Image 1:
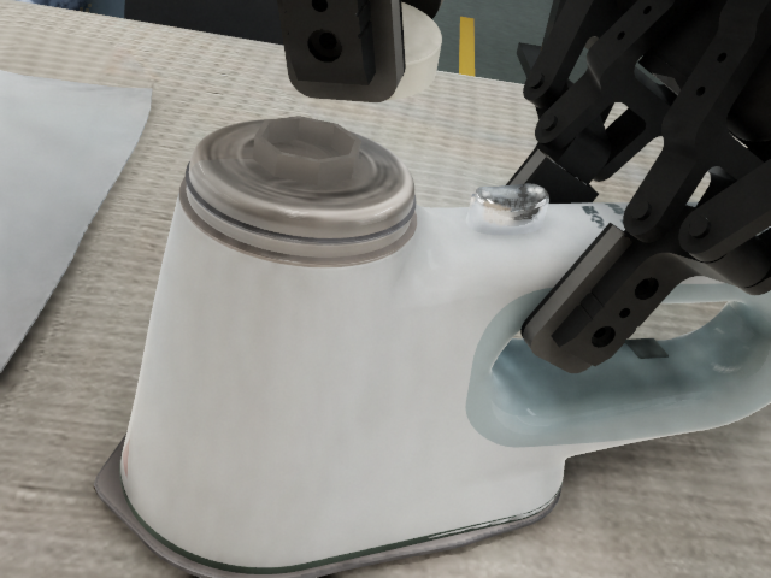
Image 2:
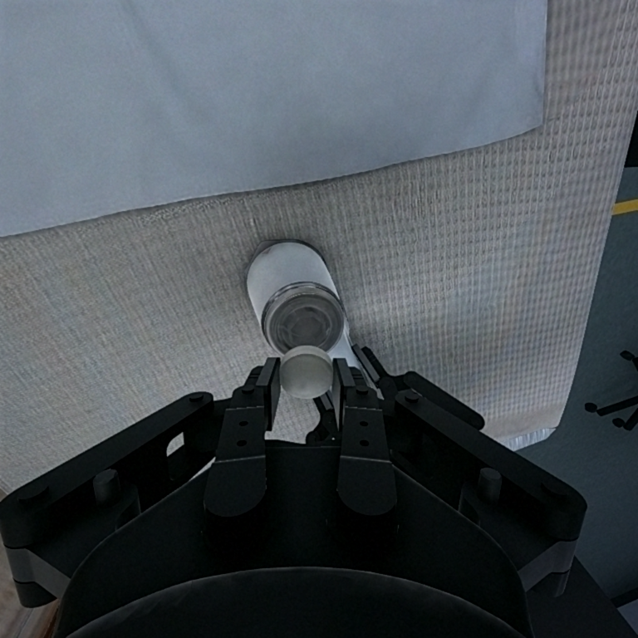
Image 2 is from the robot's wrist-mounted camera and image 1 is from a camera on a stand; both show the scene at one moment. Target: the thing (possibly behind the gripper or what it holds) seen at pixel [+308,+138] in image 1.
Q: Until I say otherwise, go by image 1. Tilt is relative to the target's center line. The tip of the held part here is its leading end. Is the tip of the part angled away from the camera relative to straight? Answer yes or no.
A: yes
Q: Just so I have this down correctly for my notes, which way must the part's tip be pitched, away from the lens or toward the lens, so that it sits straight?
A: Toward
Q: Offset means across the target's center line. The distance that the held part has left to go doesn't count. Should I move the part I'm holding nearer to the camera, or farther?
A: I should move it farther.
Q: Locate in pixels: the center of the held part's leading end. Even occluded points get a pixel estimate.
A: [365, 61]
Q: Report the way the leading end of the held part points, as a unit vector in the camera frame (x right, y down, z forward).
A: [-0.13, 0.74, 0.66]
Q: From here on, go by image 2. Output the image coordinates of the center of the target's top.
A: [307, 332]
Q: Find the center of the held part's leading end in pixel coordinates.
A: [306, 368]
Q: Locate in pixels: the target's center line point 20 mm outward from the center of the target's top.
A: [313, 348]
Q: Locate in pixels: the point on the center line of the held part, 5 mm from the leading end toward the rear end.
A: [306, 373]
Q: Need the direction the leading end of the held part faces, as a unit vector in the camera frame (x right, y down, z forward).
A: [-0.03, -0.42, 0.91]
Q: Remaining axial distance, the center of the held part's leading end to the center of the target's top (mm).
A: 22.5 mm
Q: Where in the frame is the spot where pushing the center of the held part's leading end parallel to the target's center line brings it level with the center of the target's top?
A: [300, 348]
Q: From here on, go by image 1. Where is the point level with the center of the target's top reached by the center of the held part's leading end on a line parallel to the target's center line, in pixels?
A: [350, 157]
